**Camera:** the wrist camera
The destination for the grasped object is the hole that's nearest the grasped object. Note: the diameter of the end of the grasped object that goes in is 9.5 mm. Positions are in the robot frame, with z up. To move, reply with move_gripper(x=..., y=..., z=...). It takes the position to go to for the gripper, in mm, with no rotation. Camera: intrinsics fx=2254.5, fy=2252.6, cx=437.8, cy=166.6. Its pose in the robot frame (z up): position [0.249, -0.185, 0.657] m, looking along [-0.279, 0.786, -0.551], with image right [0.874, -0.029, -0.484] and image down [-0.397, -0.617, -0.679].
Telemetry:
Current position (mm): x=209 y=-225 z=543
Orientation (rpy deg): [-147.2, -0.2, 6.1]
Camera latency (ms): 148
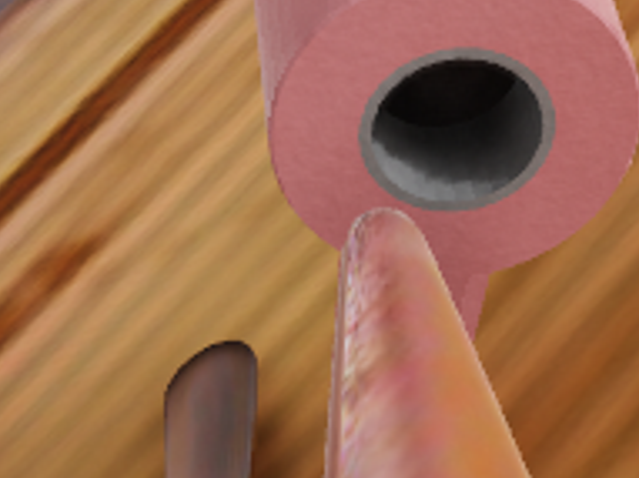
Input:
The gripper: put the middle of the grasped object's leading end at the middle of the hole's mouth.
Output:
move_gripper(x=216, y=-214, z=541)

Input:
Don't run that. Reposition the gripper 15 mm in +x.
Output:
move_gripper(x=224, y=-225, z=543)
